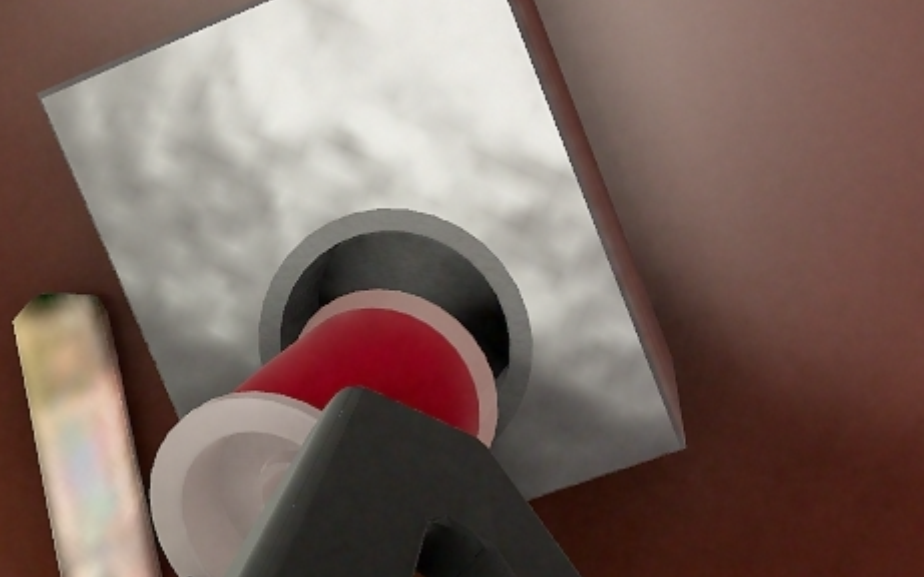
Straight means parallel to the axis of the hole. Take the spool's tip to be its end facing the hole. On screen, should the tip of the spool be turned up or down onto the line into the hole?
down

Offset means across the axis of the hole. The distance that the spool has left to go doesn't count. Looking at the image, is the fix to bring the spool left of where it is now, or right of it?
The fix is to bring it left.

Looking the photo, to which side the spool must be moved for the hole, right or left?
Left

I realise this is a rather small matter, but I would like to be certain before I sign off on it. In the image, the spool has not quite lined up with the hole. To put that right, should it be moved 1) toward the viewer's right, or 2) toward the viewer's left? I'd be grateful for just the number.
2

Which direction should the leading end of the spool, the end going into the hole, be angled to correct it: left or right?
left

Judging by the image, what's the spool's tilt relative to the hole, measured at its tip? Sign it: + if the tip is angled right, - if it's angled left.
11°

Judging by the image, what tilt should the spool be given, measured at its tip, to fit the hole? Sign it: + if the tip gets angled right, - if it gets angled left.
-11°

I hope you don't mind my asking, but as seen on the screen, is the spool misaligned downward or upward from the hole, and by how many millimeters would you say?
Downward, 3.5 mm
